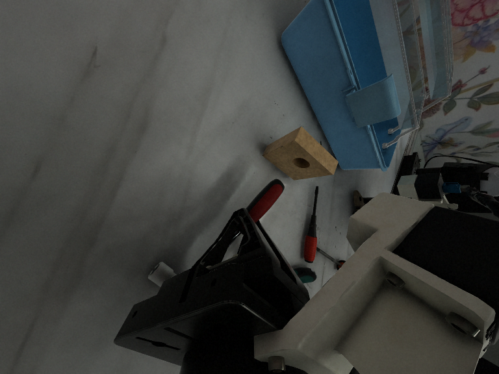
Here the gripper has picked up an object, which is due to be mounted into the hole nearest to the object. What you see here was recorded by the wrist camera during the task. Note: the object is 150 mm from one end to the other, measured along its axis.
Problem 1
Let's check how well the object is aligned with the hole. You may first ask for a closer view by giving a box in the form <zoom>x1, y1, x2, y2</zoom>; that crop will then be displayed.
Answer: <zoom>240, 150, 370, 280</zoom>
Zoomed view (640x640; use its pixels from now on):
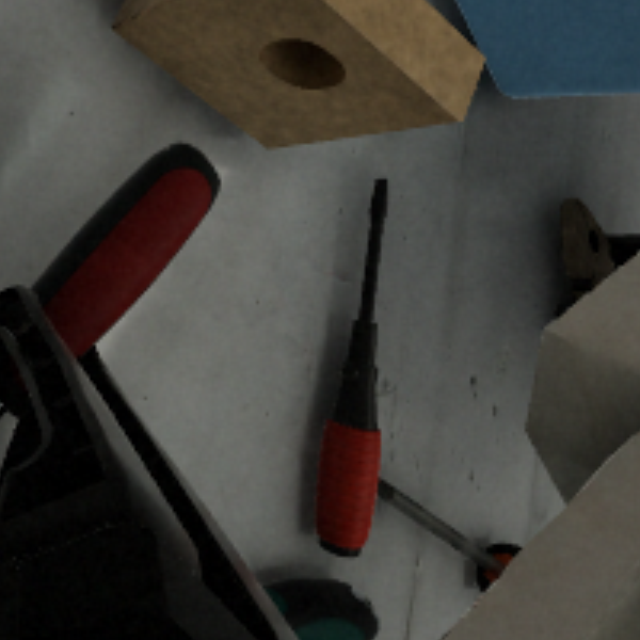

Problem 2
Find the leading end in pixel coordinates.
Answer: (201, 158)

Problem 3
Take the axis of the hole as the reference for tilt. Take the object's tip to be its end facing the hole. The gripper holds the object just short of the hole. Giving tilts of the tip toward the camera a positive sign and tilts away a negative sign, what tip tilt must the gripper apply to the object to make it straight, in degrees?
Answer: +2°

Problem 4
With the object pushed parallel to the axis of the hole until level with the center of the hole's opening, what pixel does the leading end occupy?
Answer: (256, 37)

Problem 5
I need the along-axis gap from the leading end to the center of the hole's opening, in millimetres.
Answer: 33.6 mm

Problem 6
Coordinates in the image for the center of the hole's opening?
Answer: (301, 65)

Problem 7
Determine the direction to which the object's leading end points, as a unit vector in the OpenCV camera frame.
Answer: [0.68, -0.69, 0.24]

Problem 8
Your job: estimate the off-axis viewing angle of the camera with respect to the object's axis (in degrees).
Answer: 67 degrees

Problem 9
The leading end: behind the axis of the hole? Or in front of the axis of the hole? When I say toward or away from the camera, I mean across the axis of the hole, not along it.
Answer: In front

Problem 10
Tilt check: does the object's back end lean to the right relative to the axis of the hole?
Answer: No

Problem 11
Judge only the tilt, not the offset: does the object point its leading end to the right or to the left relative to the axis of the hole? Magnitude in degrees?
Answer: Right, 16 degrees

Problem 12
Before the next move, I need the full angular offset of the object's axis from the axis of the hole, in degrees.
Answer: 17 degrees
